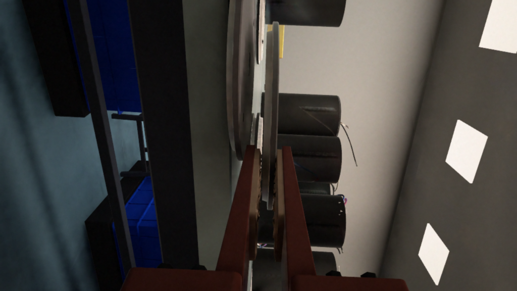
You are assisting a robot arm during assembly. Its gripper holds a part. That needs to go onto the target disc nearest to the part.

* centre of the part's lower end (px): (264, 117)
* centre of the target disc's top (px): (249, 64)
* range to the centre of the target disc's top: 16.2 cm
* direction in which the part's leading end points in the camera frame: [-1.00, -0.03, 0.02]
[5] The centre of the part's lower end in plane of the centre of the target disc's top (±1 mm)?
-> no
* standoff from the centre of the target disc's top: 8.4 mm
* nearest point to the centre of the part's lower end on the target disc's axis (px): (266, 65)
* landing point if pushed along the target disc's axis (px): (248, 117)
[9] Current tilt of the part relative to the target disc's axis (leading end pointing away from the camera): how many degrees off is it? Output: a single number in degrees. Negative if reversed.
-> 0
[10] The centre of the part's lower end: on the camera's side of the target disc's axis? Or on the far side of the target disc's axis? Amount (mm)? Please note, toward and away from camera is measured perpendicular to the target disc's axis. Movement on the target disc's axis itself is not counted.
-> Unclear from this view: somewhere between 4.0 mm to the camera's side and 16.0 mm to the far side. I'd look again from closer, or from another side.
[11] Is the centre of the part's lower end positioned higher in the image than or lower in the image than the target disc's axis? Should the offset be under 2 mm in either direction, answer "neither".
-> lower
